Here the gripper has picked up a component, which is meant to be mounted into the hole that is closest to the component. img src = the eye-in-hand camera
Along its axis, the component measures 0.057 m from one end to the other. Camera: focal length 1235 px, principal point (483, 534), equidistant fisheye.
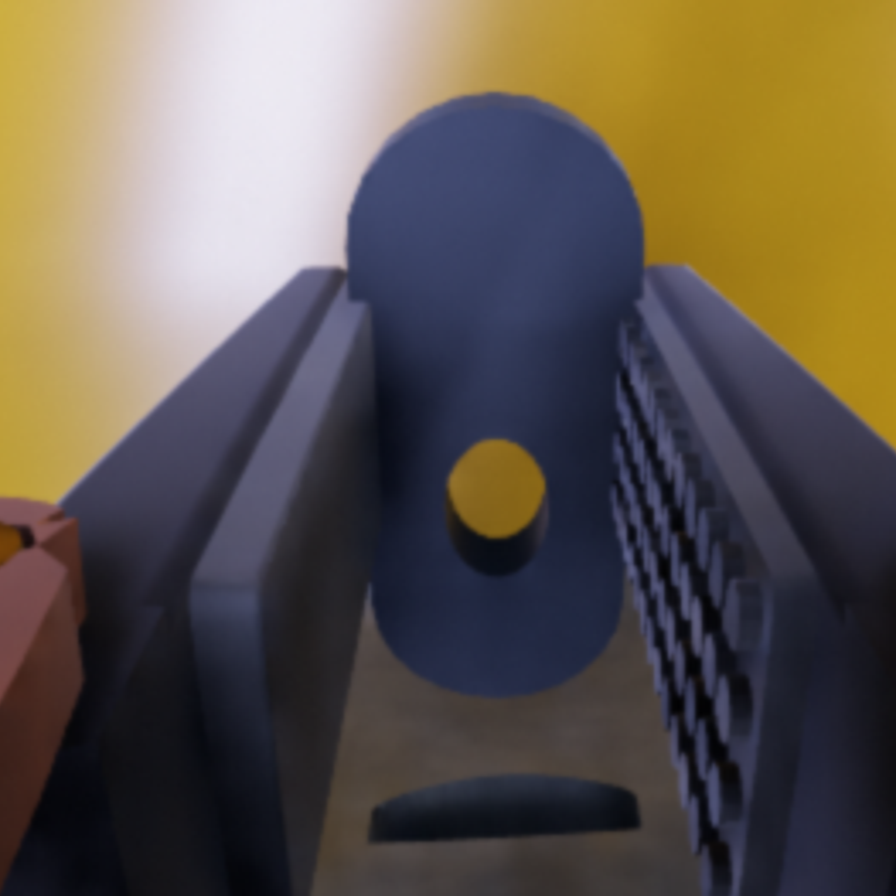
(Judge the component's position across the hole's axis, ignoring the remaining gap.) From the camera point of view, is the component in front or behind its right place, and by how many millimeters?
Behind, 1.8 mm
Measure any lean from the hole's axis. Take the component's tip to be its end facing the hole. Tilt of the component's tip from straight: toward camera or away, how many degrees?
Away, 10°
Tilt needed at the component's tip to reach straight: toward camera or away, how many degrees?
Toward, 10°
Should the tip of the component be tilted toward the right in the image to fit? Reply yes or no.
yes
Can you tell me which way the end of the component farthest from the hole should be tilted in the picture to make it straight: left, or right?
Left
